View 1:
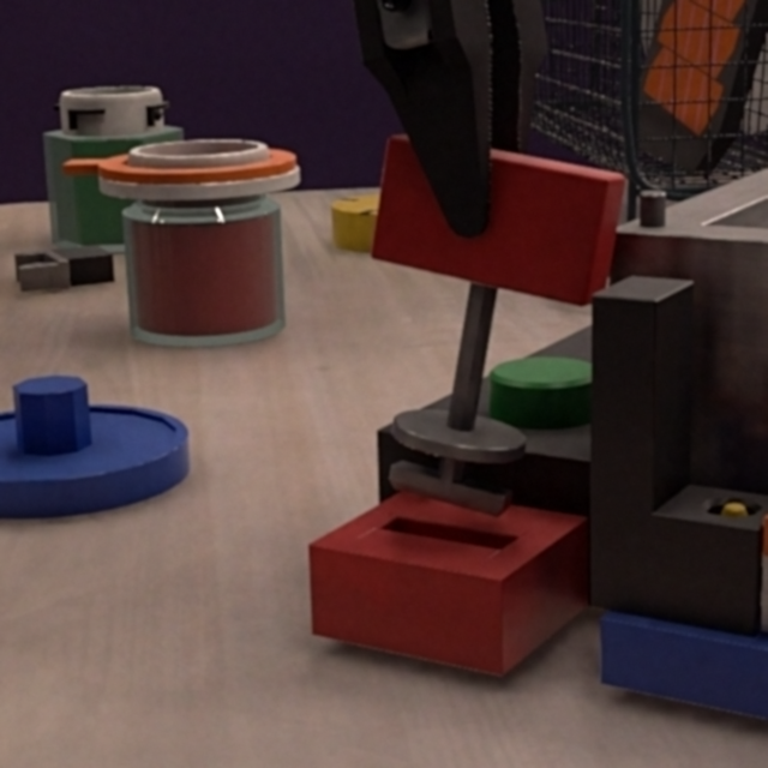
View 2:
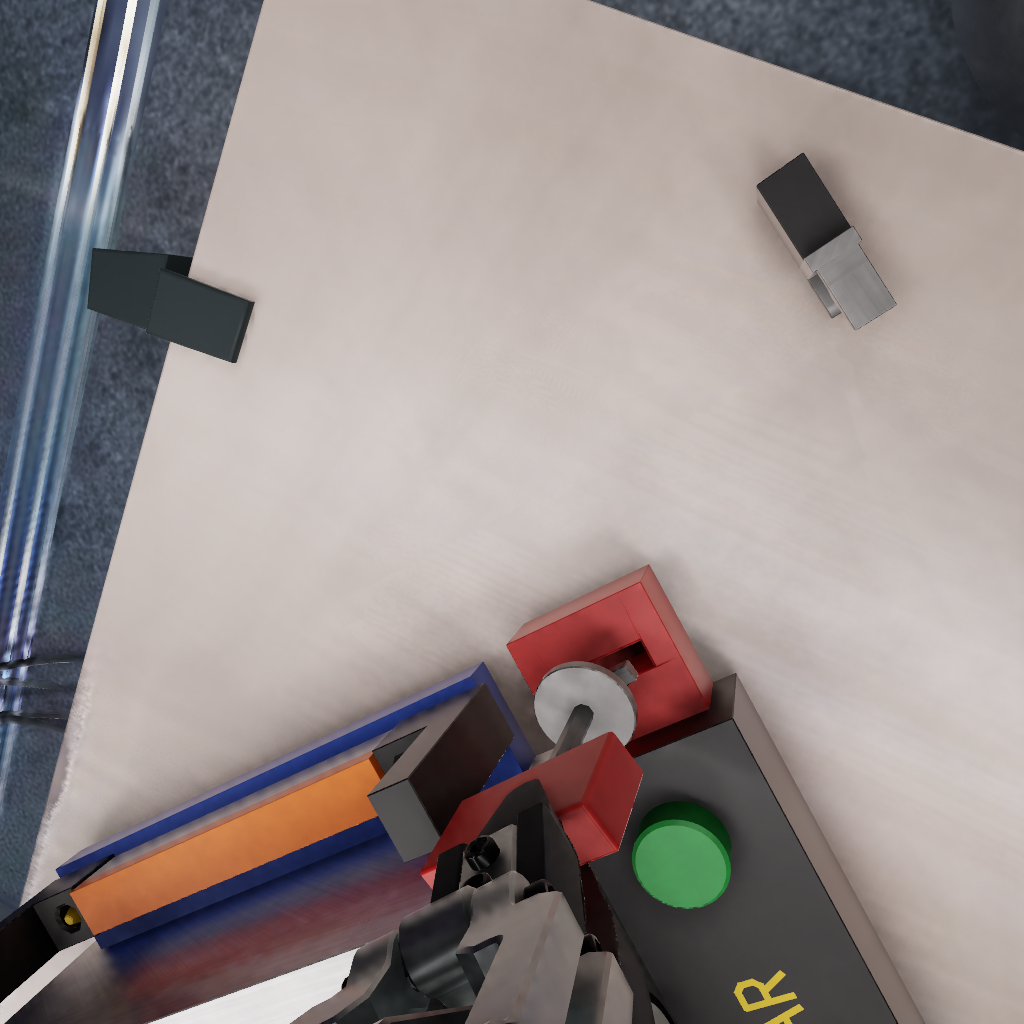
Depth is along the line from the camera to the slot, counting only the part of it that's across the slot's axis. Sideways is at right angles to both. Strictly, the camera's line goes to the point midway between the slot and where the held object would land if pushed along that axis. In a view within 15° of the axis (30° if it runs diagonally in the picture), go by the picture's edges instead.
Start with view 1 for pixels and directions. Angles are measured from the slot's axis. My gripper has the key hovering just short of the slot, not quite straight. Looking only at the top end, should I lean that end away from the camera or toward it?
Toward the camera.

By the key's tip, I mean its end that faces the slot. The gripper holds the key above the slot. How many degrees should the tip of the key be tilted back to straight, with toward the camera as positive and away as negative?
-2°

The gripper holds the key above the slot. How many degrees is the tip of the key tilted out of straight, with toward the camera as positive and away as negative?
+2°

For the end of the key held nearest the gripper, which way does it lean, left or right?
right
